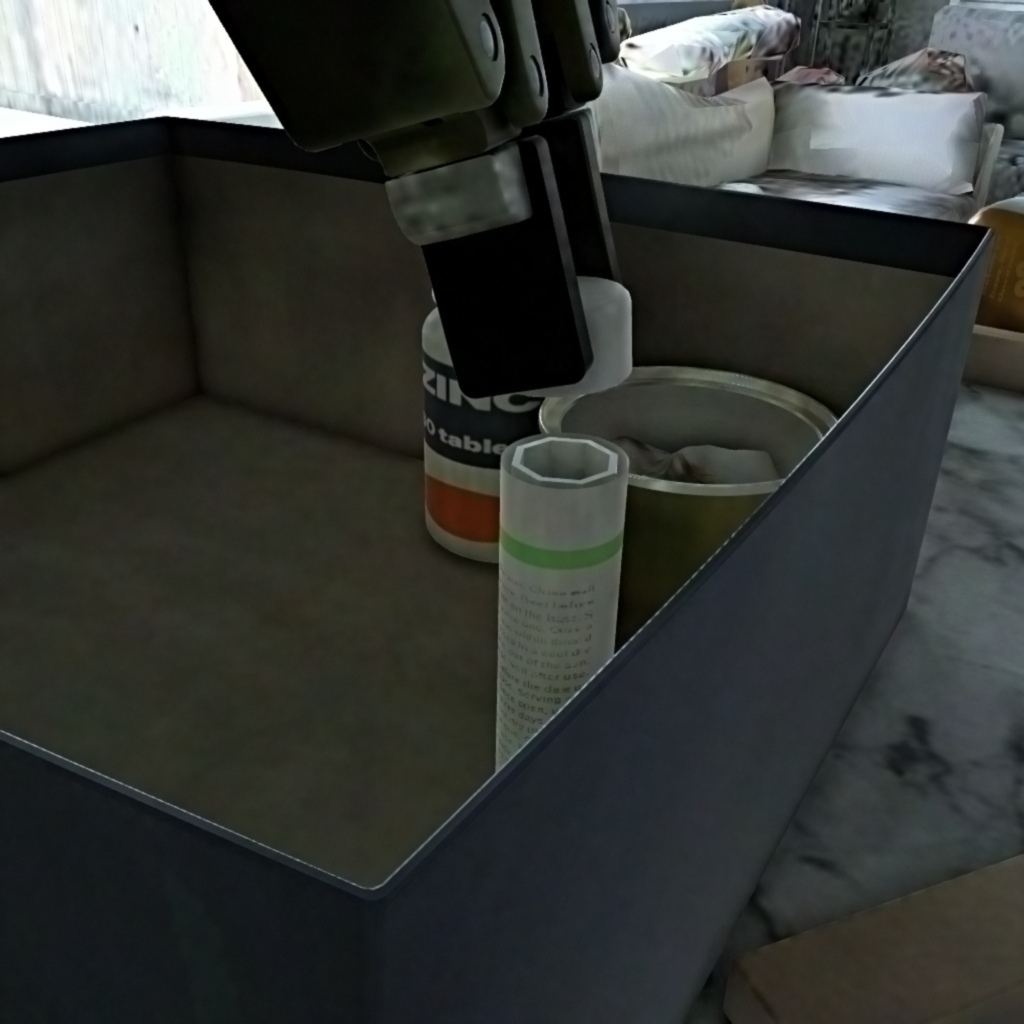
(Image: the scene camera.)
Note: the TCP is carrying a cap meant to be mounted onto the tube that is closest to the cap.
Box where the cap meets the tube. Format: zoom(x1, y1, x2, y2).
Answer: zoom(450, 280, 680, 510)
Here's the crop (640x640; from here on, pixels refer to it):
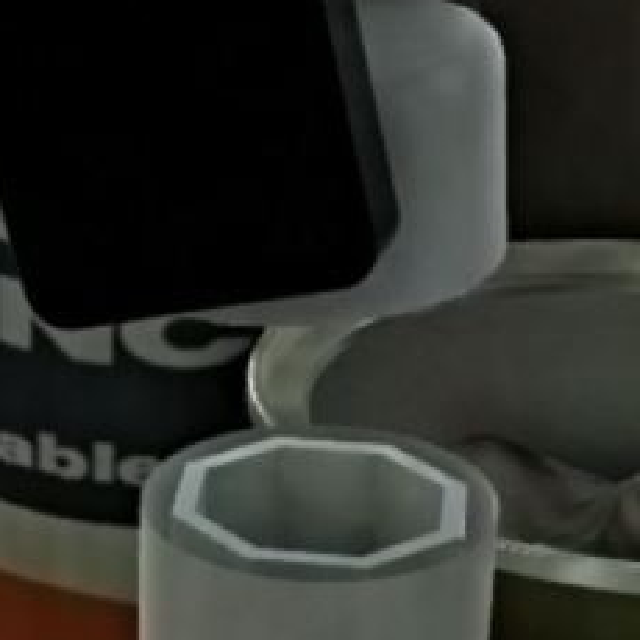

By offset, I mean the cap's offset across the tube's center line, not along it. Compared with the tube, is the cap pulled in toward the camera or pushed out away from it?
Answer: Pushed out

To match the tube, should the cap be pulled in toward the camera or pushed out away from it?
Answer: Pulled in
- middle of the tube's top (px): [320, 498]
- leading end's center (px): [314, 255]
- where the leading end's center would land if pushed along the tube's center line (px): [304, 480]
